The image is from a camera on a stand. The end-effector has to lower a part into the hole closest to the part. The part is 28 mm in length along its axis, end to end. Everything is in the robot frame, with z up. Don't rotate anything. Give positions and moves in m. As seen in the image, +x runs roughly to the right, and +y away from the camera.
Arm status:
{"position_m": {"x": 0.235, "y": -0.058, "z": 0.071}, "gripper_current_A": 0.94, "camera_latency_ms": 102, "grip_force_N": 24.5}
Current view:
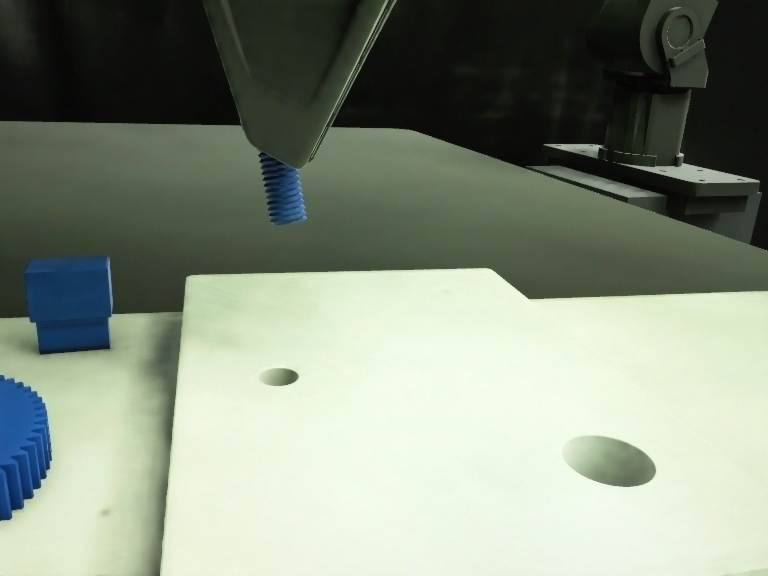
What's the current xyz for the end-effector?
{"x": 0.235, "y": -0.058, "z": 0.071}
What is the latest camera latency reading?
102 ms
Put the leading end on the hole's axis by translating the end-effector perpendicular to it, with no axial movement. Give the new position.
{"x": 0.233, "y": -0.061, "z": 0.071}
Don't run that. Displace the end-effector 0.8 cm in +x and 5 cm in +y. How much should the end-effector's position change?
{"x": 0.008, "y": 0.050, "z": 0.000}
